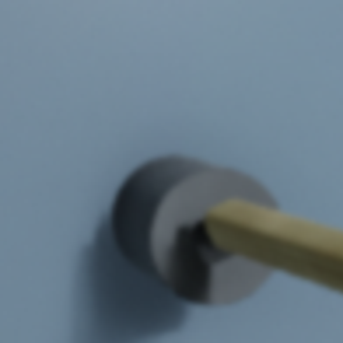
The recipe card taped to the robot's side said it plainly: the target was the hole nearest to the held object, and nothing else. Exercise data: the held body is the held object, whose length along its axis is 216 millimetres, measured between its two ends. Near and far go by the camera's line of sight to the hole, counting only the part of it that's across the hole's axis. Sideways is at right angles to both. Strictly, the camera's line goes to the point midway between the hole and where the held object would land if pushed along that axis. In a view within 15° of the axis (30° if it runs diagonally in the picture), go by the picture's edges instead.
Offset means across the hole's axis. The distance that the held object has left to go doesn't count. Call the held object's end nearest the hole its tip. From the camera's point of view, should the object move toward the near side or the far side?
Toward the far side.
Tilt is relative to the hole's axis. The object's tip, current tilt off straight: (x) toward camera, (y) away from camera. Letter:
x
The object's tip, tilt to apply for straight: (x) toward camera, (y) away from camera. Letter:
y
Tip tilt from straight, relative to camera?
5° toward the camera.
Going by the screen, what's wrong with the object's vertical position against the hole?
It's high
